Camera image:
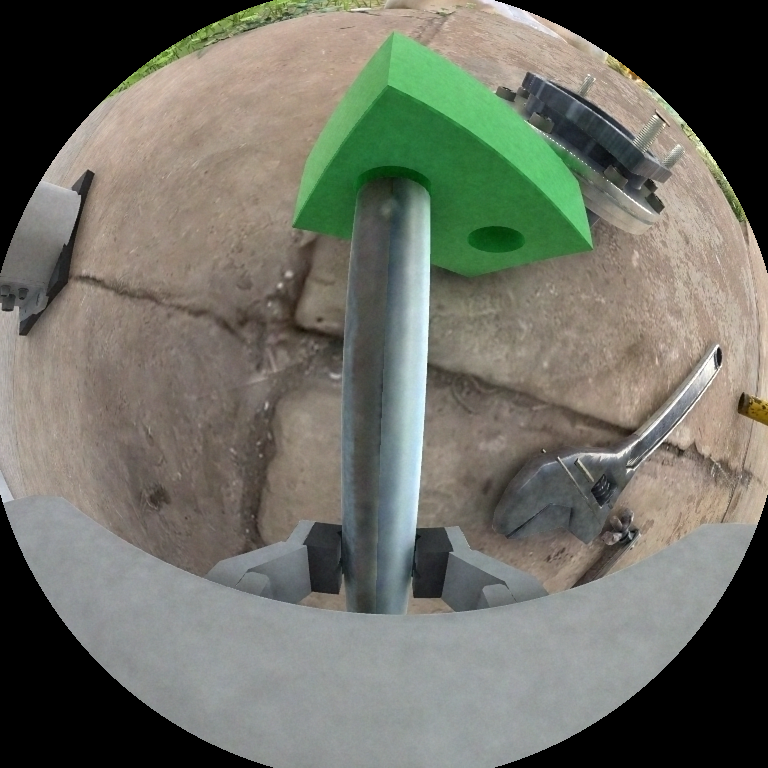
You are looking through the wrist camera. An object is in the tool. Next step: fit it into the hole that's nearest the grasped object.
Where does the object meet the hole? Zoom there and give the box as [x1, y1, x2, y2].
[280, 70, 660, 450]
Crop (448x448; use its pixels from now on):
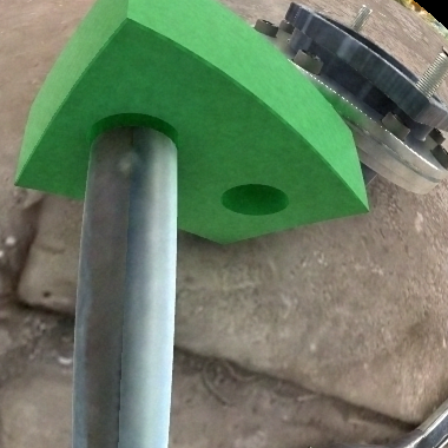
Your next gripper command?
Shift the object 2.7 mm nearer to the camera. Then push it straight in.
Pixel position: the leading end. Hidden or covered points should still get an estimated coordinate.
(133, 150)
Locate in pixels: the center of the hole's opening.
(133, 142)
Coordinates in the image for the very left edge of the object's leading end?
(90, 149)
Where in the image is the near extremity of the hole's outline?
(135, 112)
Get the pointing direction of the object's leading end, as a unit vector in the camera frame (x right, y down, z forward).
[0.04, -1.00, -0.05]
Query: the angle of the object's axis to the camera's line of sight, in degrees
54 degrees
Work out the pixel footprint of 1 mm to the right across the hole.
4.1
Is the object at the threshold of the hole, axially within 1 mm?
Yes
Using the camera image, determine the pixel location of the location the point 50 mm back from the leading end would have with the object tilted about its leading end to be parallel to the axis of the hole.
(123, 346)
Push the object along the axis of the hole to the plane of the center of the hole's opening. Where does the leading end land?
(134, 148)
